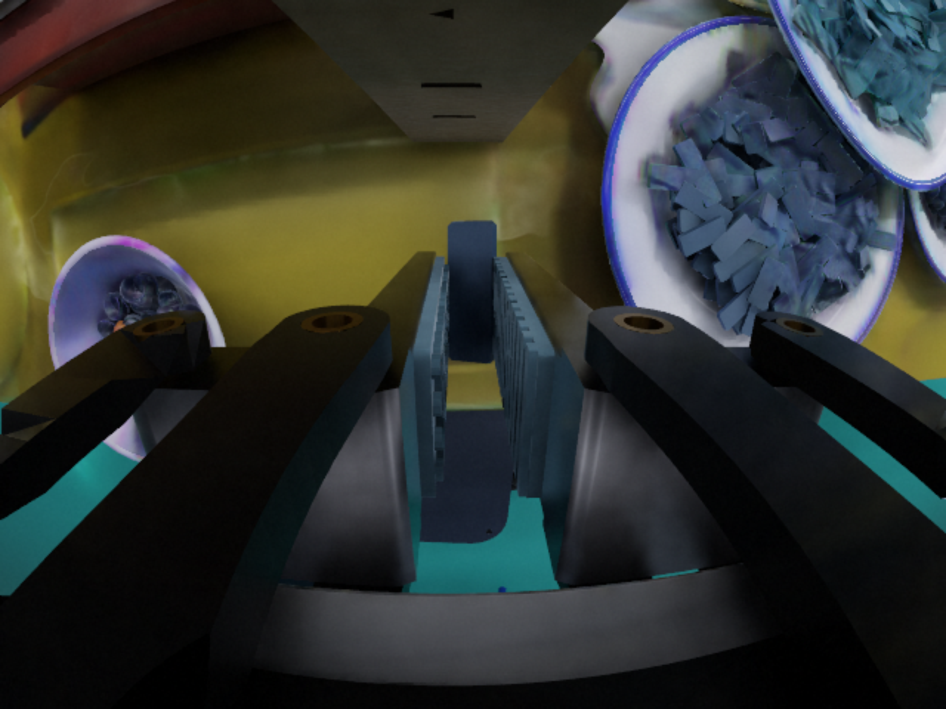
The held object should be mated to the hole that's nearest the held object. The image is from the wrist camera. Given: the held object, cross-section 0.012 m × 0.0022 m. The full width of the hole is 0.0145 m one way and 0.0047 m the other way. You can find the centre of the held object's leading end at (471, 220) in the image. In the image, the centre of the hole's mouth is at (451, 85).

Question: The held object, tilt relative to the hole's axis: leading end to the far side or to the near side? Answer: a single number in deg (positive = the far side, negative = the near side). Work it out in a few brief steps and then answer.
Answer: Leading end at (471, 220)
30 mm back along its center line: (470, 344)
If it were straight, that would be at (469, 341)
The difference has a component of 4.7 px to the near side
At about 1.27 px/mm, that's 4.7 / 1.27 = 3.7 mm
Its tail end leans asin(3.7 / 30) = 7° that way, so its leading end points to the far side
Final answer: 7
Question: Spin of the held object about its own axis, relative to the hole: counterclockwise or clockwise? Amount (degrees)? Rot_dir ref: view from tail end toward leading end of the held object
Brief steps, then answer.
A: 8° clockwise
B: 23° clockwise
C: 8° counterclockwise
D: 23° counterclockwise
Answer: Across its leading end, its midline runs from (448, 220) to (494, 219)
Matched to the hole, that would run from (446, 220) to (496, 220)
So it's rolled about 23° counterclockwise
Final answer: D
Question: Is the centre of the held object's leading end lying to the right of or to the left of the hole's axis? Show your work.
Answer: Leading end at (471, 220), hole at (451, 85)
Gap along the axis ≈ 32.7 mm
Pushed straight in, it lands at (473, 85)
Its miss has a component of 21.8 px right
Scale that way ≈ 4.32 px/mm
Offset = 21.8 / 4.32 = 5.0 mm
Final answer: Right
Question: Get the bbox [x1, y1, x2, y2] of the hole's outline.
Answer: [421, 83, 482, 87]
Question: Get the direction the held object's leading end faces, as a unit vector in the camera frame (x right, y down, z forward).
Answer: [0.00, -0.98, -0.22]
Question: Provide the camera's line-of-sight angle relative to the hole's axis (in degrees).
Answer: 77
